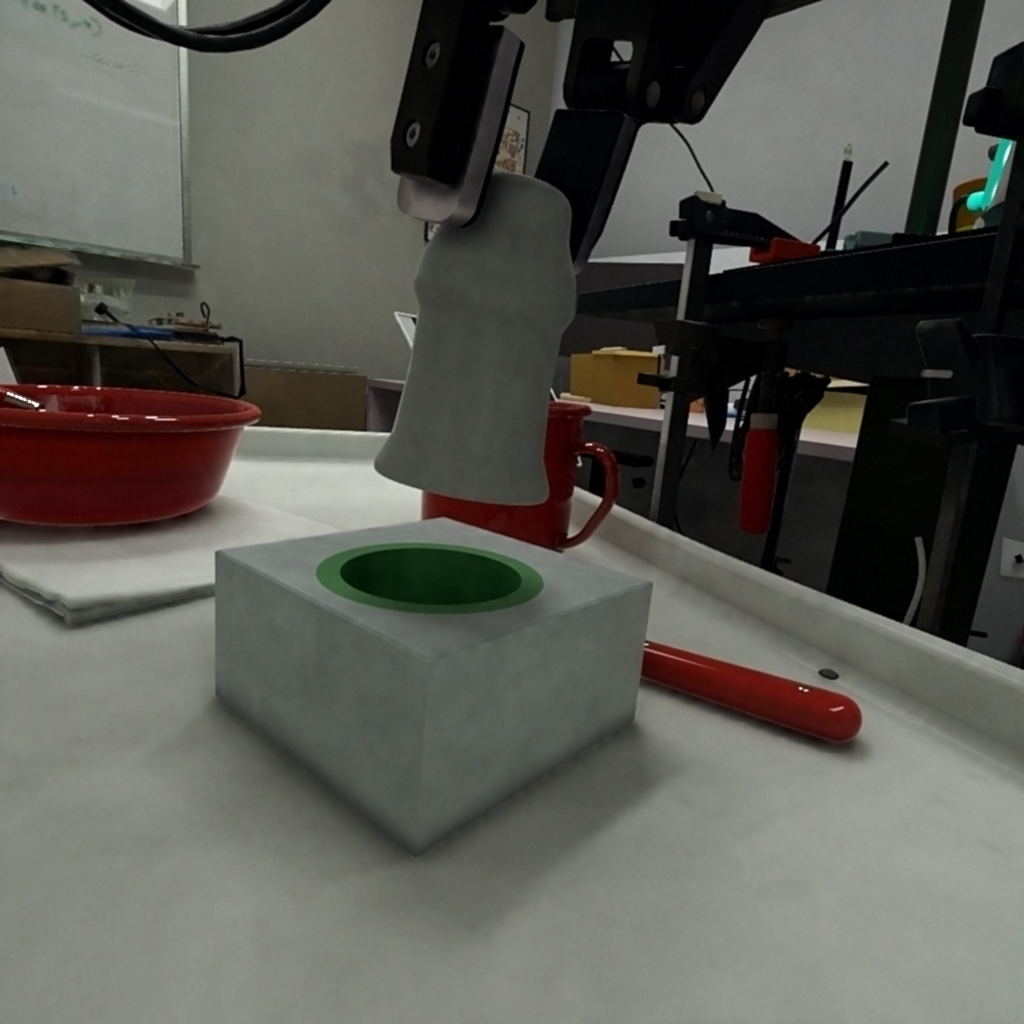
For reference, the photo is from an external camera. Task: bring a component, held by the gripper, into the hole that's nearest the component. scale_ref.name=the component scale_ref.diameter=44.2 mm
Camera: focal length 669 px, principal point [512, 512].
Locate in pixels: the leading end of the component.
[461, 483]
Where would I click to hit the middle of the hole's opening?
[432, 572]
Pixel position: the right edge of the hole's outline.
[521, 578]
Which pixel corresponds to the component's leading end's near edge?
[462, 499]
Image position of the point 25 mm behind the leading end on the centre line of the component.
[479, 384]
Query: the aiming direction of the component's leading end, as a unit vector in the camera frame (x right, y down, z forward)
[-0.19, 0.96, 0.19]
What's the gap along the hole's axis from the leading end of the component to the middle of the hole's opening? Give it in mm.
24.9 mm
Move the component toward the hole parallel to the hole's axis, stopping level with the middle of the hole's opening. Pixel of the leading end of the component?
[454, 577]
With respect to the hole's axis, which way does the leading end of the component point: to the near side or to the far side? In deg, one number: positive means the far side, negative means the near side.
-1
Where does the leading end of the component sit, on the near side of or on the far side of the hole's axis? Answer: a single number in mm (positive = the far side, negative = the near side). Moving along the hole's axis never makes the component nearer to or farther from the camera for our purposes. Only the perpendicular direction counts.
-2.9
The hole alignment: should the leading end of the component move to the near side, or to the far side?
far side
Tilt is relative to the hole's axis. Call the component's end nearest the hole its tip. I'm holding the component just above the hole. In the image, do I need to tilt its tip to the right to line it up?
Yes
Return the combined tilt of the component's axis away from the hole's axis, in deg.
6 degrees
